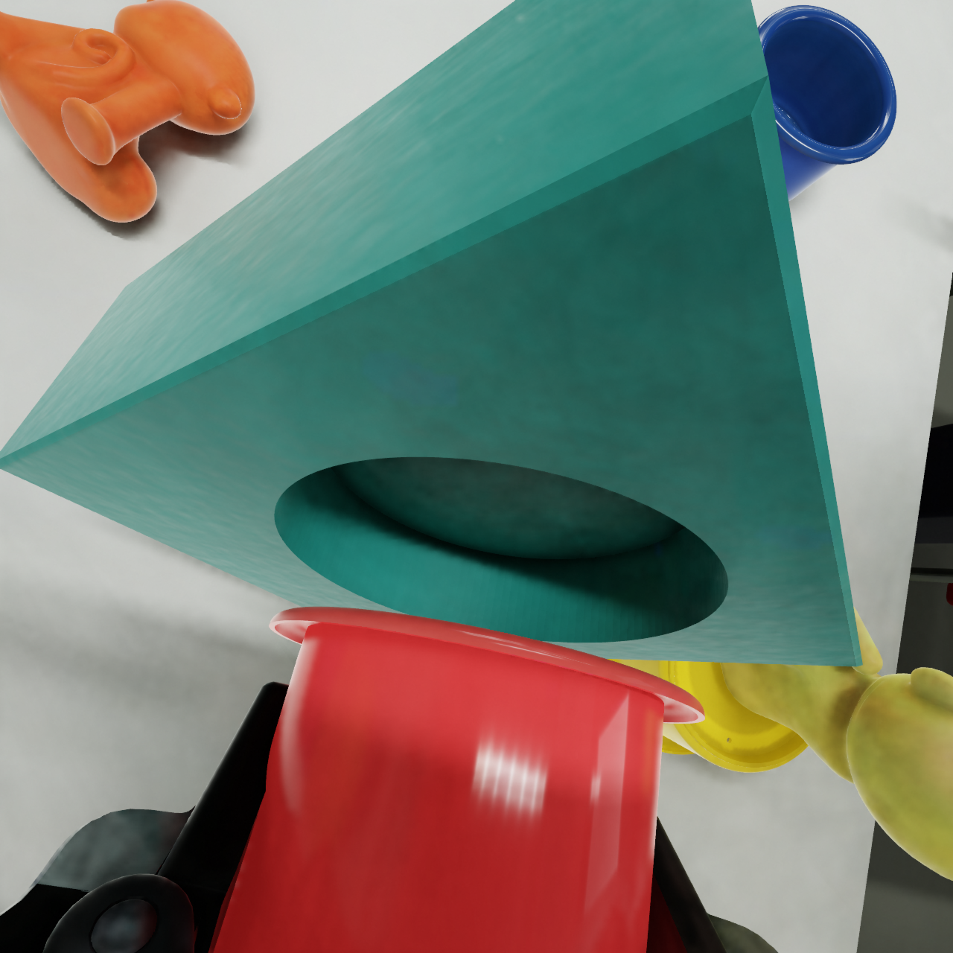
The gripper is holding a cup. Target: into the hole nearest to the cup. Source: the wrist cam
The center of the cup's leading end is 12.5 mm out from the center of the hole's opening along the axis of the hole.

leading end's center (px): (482, 661)
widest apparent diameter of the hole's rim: 460 px
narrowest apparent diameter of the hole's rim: 170 px
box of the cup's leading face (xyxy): [278, 600, 702, 706]
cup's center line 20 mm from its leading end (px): (457, 794)
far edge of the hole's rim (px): (482, 633)
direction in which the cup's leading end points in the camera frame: [0.20, -0.88, 0.43]
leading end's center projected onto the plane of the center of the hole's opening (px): (493, 592)
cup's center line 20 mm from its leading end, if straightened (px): (460, 795)
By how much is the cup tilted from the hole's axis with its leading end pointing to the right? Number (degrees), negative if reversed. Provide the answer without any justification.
2
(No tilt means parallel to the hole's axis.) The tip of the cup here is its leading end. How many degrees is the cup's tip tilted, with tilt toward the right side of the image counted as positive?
2°
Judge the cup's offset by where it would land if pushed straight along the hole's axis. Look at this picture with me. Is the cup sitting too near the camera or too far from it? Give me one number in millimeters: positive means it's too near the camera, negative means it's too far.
-7 mm
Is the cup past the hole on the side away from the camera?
Yes
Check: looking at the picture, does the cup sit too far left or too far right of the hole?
Too far right
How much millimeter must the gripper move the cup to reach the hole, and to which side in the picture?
1 mm to the left
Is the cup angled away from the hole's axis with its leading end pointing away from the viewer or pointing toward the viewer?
toward
